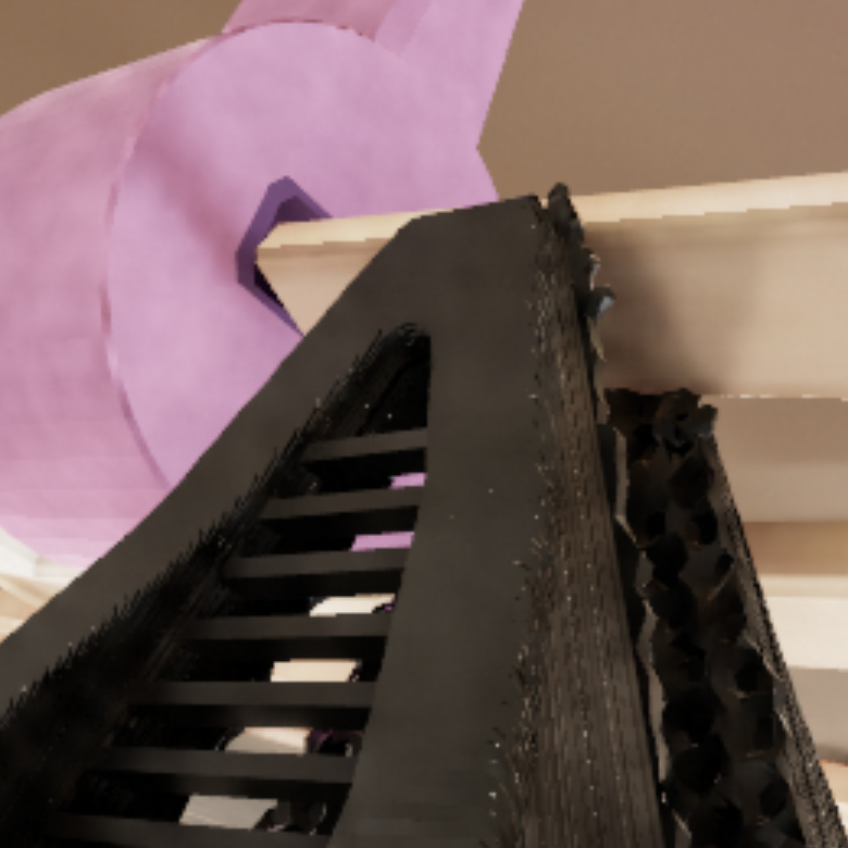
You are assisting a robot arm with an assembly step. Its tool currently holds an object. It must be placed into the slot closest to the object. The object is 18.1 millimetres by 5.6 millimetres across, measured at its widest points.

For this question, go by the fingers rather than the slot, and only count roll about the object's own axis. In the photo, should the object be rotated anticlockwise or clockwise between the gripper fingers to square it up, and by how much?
It should be rotated 15.9° anticlockwise between the fingers.
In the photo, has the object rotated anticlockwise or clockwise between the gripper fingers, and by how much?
It has rotated 15.9° clockwise between the fingers.
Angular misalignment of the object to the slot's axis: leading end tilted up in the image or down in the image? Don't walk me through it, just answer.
up
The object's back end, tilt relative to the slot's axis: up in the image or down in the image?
down
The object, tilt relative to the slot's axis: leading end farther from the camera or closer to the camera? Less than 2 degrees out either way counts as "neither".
neither
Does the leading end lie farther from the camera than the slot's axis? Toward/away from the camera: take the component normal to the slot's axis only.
no
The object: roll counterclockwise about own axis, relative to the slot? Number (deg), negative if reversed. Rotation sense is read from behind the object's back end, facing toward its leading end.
-15.2
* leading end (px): (314, 307)
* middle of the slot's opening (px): (340, 296)
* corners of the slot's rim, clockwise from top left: (288, 187), (425, 314), (391, 401), (245, 276)
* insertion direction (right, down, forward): [-0.71, 0.12, 0.69]
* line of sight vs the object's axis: 42.7 degrees
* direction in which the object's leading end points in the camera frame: [-0.71, 0.05, 0.70]
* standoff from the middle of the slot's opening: 8.0 mm
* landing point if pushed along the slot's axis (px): (261, 314)
